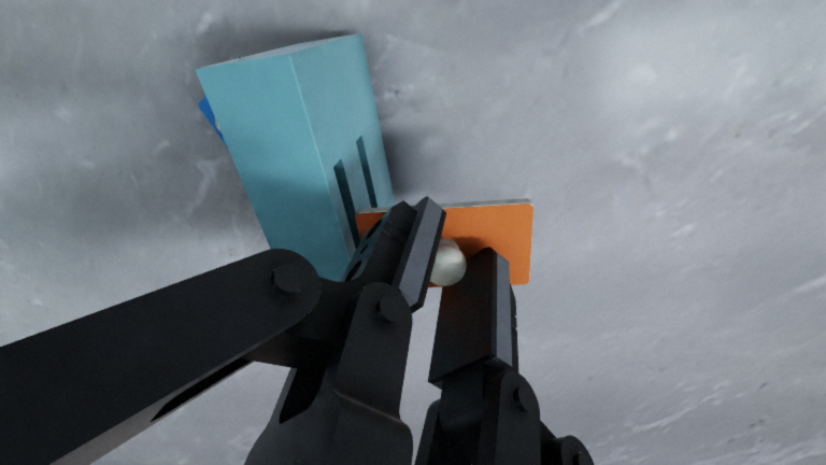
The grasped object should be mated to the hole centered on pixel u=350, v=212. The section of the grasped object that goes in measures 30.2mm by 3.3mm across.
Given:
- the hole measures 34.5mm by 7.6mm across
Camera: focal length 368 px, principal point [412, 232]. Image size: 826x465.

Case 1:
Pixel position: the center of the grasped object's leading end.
[364, 251]
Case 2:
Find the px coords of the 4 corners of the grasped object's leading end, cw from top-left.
[356, 208], [373, 283], [371, 289], [353, 213]
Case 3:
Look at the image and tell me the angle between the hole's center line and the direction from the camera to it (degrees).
68.6°
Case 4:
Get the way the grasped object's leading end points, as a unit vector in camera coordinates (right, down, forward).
[-0.99, 0.05, 0.14]
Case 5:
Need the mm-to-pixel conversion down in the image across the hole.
3.1
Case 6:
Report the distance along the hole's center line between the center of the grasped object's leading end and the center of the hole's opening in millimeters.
3.1 mm
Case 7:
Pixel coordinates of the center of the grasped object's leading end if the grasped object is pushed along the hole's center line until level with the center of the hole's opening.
[355, 251]
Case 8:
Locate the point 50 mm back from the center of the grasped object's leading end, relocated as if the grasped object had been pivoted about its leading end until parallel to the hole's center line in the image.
[521, 245]
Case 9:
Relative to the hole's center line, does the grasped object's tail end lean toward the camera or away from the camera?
Away
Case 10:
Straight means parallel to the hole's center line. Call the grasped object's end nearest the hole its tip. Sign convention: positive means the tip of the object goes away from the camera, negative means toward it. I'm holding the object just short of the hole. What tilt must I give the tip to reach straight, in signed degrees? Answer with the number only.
3.7
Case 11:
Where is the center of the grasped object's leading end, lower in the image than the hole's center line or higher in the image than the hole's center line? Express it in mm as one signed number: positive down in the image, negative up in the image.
12.9
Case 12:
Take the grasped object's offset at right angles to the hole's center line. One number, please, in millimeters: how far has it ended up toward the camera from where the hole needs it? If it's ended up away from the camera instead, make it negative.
-2.0 mm
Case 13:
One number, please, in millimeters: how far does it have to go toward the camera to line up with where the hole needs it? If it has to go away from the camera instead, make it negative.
+2.0 mm
